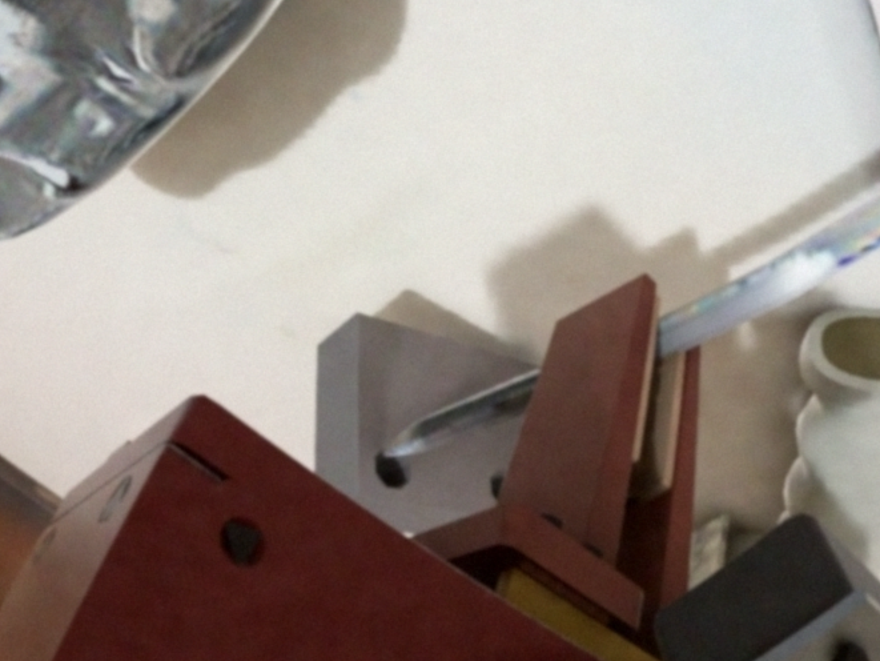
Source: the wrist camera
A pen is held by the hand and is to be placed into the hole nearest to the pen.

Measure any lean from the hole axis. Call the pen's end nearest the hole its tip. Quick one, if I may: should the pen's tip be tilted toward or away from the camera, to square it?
Away

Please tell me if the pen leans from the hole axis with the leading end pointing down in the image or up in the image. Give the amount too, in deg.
up, 4 degrees

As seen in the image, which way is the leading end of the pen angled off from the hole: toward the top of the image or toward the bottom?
top

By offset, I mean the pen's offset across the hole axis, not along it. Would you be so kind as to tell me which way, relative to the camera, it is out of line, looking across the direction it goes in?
Toward the camera

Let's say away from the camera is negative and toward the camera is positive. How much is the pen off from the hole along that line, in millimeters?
+3 mm
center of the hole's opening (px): x=393, y=468
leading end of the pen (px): x=384, y=453
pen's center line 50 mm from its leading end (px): x=525, y=388
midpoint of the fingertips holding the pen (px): x=627, y=328
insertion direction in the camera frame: [-0.62, 0.44, 0.65]
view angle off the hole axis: 38 degrees
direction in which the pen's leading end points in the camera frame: [-0.68, 0.40, 0.61]
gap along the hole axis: 0.004 m
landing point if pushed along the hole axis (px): x=376, y=457
